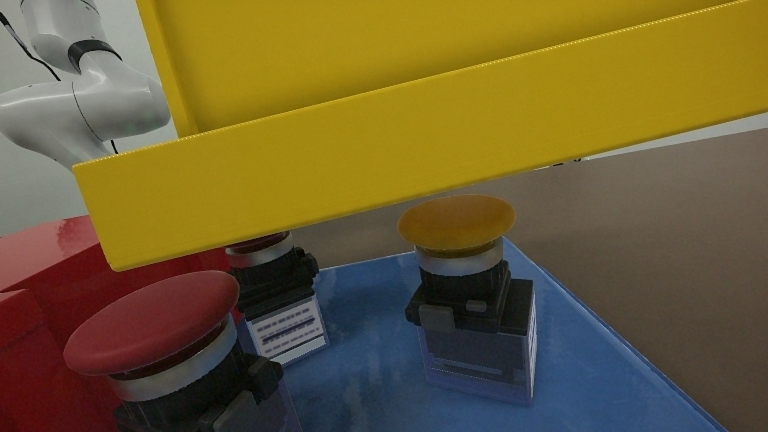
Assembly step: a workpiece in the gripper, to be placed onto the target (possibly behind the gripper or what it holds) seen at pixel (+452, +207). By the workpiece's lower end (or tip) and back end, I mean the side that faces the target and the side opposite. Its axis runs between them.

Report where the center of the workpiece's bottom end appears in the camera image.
[439, 165]
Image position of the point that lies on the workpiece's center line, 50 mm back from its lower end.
[405, 5]
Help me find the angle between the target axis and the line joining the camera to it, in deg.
72°
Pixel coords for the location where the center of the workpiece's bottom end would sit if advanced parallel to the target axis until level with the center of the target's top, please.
[445, 210]
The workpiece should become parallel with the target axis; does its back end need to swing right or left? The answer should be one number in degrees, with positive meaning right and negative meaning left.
+5
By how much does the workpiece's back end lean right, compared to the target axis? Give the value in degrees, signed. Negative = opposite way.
-5
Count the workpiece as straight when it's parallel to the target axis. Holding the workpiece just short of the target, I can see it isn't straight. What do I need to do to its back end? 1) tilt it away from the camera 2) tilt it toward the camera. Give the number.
2
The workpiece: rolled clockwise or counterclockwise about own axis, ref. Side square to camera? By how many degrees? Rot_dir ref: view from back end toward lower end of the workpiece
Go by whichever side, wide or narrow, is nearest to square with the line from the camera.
Counterclockwise, 11°
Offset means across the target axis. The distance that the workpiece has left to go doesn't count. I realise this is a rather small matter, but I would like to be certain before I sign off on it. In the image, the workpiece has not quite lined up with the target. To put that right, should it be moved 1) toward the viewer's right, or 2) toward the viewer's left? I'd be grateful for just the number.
1
